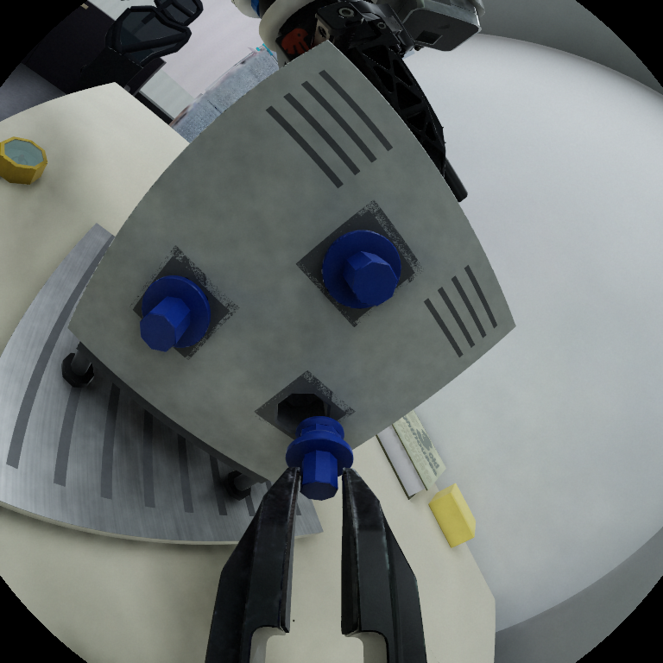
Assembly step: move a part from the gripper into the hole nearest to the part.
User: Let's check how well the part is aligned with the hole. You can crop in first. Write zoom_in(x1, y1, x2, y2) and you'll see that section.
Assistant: zoom_in(220, 350, 400, 530)
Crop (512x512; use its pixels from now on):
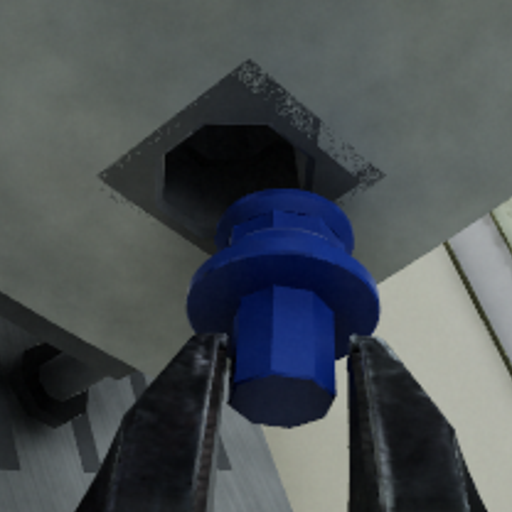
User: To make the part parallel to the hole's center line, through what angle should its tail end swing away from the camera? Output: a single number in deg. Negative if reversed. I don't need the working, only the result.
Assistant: +2
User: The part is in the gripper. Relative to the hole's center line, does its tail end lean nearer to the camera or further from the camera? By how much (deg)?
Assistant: 2 degrees nearer
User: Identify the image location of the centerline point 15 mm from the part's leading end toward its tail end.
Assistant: (283, 314)
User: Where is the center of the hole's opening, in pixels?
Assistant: (233, 183)
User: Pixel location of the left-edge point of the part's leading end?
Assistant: (220, 229)
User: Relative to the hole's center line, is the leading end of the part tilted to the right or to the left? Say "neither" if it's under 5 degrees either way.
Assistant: Right
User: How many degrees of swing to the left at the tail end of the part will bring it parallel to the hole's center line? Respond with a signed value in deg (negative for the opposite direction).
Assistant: -6
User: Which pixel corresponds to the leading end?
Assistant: (284, 228)
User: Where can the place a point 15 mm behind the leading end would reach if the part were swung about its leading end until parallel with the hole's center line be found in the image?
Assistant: (297, 315)
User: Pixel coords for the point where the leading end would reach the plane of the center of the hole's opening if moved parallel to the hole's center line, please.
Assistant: (282, 211)
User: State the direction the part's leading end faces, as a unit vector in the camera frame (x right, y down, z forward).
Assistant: [-0.02, -0.41, 0.91]
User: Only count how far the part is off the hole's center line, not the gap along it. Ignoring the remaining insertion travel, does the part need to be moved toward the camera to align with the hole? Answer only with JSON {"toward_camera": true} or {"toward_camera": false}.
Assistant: {"toward_camera": true}
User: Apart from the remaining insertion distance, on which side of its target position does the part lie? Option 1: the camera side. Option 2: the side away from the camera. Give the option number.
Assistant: 2
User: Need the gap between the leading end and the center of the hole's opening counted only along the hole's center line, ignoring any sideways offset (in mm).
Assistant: 3.3
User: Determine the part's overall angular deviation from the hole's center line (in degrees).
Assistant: 7
